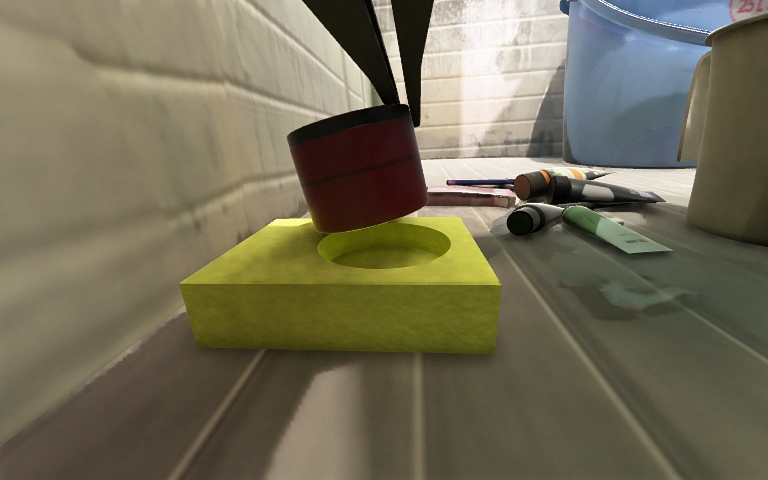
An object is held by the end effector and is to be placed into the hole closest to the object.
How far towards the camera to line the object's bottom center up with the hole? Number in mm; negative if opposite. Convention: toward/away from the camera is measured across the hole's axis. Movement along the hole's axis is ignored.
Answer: 19.4
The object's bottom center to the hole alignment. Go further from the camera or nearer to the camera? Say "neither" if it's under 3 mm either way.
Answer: nearer
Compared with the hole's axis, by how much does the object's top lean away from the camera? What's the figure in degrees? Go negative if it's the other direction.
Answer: 4
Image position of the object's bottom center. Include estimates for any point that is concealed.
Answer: x=372, y=214
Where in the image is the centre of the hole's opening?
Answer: x=384, y=241
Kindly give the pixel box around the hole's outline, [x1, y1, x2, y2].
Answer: [317, 223, 450, 269]
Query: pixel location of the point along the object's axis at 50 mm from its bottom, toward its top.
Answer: x=348, y=124
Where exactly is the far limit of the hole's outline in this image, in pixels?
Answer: x=382, y=223
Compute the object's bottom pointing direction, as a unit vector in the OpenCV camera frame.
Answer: [0.24, 0.94, 0.26]
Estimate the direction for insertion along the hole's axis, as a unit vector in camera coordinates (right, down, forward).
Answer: [0.03, 0.94, 0.33]
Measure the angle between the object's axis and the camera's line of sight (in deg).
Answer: 80°
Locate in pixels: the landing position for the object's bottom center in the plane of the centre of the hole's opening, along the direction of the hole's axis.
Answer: x=373, y=230
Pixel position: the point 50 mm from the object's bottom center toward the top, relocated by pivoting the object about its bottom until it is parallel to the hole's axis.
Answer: x=367, y=120
